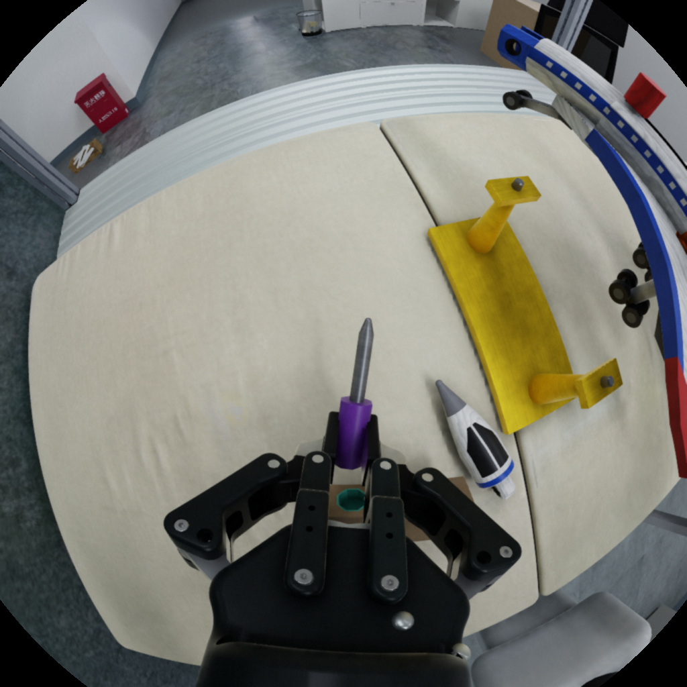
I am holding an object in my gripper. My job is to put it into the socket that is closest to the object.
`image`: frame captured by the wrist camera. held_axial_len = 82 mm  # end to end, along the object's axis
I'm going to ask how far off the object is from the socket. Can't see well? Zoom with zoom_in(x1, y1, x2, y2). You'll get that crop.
zoom_in(250, 320, 490, 560)
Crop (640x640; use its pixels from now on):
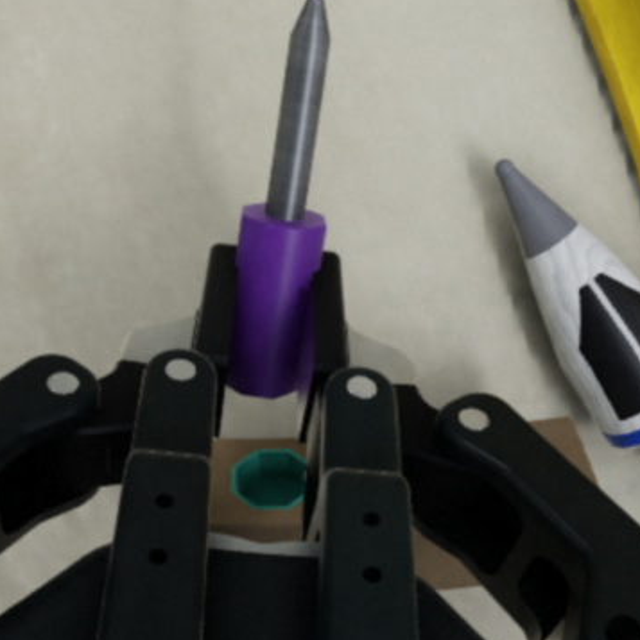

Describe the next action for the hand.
Tilt the object's back end 11° left and 14° toward the camera, pivoting on its leading end. Move the object 2 mm right and 2 mm away from the camera. Then slide it straight in.

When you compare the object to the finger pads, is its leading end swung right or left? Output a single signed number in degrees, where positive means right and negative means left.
-1
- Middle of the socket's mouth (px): (272, 478)
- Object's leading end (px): (258, 379)
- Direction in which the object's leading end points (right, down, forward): [-0.13, 0.99, 0.09]
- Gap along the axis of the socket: 37 mm
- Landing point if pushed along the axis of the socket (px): (264, 486)
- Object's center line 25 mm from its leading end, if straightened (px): (253, 286)
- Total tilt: 17°
